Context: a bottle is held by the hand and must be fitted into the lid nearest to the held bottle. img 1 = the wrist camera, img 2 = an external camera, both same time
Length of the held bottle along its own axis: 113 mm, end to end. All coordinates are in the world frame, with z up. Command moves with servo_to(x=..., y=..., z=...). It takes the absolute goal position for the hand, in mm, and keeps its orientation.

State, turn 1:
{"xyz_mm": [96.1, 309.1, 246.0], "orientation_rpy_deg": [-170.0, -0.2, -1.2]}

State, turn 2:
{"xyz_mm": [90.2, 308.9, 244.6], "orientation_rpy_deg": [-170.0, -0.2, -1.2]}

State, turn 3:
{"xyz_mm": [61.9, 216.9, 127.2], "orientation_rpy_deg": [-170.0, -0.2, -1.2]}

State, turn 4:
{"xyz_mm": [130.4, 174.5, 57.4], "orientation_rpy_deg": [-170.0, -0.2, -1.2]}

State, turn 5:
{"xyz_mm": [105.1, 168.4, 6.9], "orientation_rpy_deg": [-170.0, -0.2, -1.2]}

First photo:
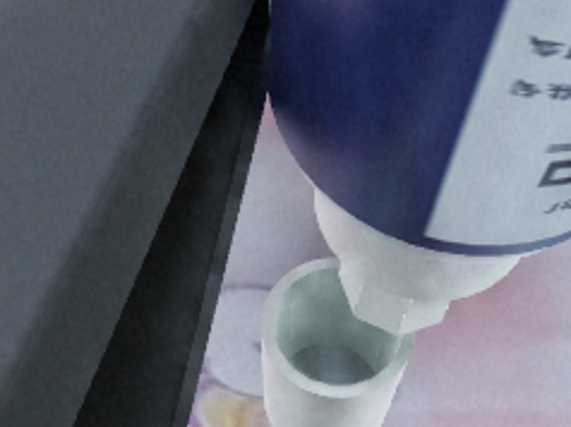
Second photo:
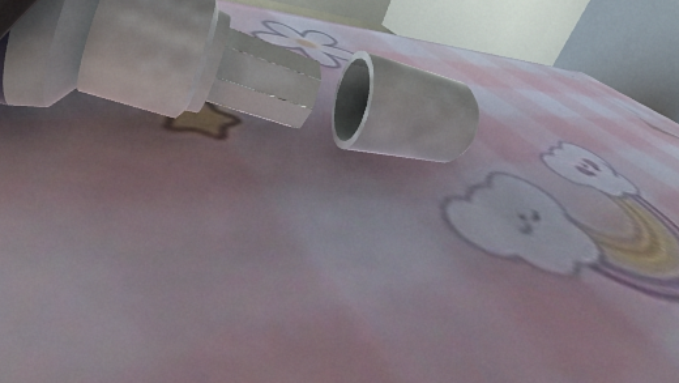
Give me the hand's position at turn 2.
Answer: [90.2, 308.9, 244.6]
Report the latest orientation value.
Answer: [-170.0, -0.2, -1.2]
